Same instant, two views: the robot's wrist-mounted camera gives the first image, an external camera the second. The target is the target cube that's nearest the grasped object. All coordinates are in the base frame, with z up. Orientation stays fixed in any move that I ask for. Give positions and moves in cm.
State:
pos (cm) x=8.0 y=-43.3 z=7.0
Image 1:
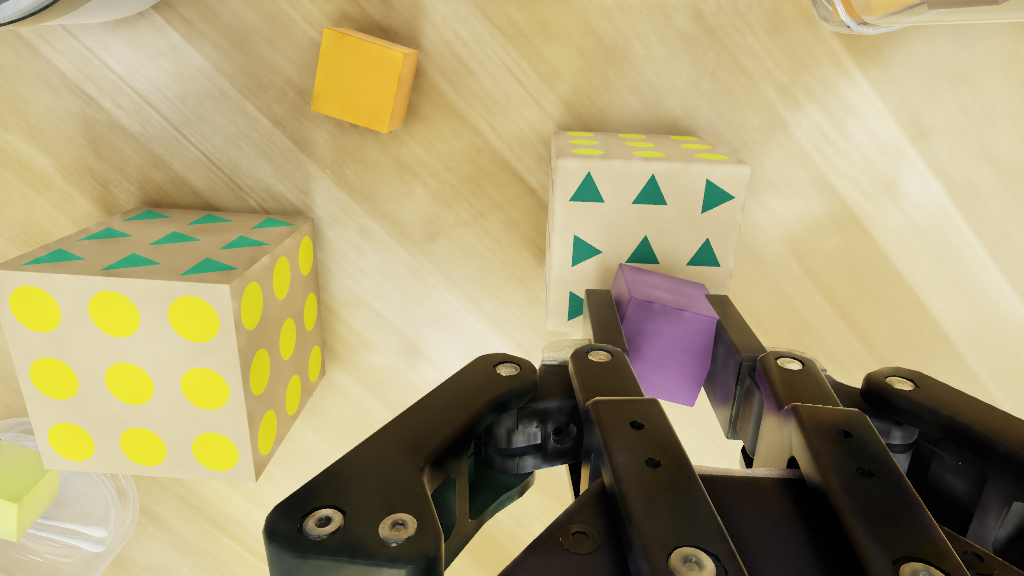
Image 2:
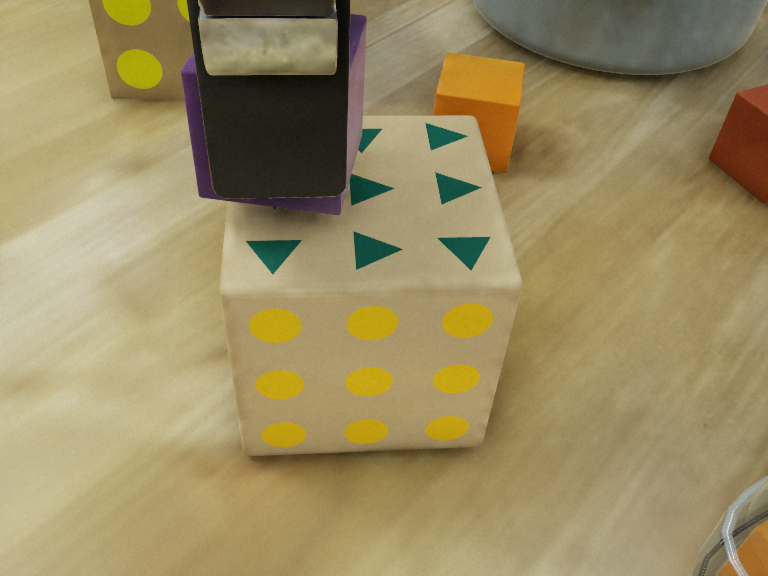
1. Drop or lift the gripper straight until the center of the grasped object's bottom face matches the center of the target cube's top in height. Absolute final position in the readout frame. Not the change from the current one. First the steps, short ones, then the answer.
Now at x=8.0 y=-43.3 z=7.0
Move by x=0.0 y=0.0 z=-0.7
x: 8.0 + 0.0 = 8.0
y: -43.3 + 0.0 = -43.3
z: 7.0 - 0.7 = 6.3
=> x=8.0 y=-43.3 z=6.3
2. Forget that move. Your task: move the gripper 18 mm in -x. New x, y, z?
x=6.2 y=-43.3 z=7.0
